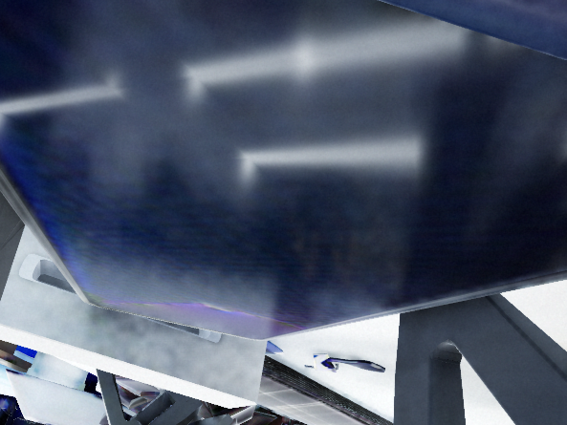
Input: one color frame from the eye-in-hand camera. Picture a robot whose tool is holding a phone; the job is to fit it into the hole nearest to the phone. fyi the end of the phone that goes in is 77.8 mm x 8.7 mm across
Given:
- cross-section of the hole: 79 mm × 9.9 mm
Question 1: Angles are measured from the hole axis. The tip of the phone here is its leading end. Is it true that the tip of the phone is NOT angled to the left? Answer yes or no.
yes

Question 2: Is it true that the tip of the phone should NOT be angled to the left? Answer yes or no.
no

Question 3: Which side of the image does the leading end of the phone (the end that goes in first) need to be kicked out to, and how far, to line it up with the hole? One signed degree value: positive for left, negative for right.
10°

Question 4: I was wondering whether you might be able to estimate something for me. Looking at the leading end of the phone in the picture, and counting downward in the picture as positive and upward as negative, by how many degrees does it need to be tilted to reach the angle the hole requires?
+9°

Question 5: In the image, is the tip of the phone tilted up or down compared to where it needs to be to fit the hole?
up

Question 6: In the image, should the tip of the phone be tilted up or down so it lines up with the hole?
down

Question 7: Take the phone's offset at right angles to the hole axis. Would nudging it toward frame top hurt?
No

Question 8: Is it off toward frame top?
No

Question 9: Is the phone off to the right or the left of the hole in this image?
The right

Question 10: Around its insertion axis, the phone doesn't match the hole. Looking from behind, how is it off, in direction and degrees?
Counter-clockwise by 5°

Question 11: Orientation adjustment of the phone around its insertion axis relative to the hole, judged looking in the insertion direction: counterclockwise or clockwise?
clockwise

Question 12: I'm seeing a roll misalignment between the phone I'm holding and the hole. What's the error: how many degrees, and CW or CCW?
5° CCW
